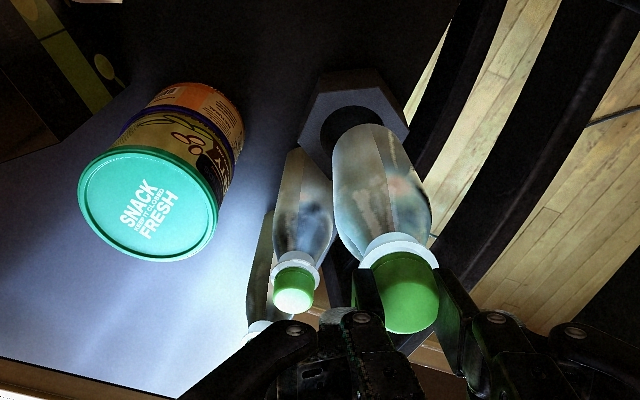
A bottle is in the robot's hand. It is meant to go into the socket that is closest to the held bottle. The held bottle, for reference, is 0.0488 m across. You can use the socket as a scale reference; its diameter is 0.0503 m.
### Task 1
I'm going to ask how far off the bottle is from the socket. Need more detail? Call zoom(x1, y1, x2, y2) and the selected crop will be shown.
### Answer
zoom(200, 40, 560, 400)
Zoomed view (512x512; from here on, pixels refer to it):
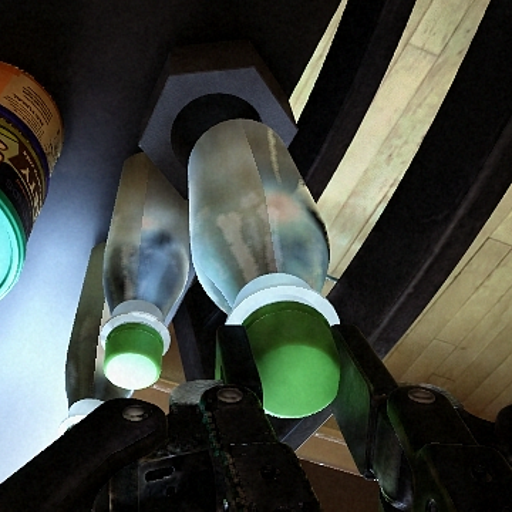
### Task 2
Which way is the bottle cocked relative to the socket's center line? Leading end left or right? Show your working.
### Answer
Leading end at [238, 168]
50 mm back along its center line: [249, 207]
If it were straight, that would be at [246, 225]
The difference has a component of 4.4 px right
At about 2.44 px/mm, that's 4.4 / 2.44 = 1.8 mm
Its rear end leans asin(1.8 / 50) = 2° that way, so its leading end points left
Final answer: left
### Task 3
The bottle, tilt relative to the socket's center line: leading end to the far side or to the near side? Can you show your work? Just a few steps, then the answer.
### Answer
If it were straight, the bottle would be seen about 28° from end-on
It's seen about 19° from end-on
Its rear end leans 28 - 19 = 9° to the near side, so its leading end points to the far side
Final answer: far side
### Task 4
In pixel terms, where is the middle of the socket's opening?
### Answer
[217, 137]
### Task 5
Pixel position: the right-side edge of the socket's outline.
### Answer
[264, 132]
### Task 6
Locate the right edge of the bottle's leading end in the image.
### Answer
[289, 162]
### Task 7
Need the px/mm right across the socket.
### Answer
1.9
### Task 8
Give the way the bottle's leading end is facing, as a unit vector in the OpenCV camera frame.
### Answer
[0.02, -0.41, 0.91]
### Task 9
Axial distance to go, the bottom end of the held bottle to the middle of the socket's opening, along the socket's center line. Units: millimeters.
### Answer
38.3 mm
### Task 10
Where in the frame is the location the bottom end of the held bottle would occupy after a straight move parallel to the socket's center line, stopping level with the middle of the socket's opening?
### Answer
[234, 134]
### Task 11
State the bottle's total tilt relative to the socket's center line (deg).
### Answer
9°
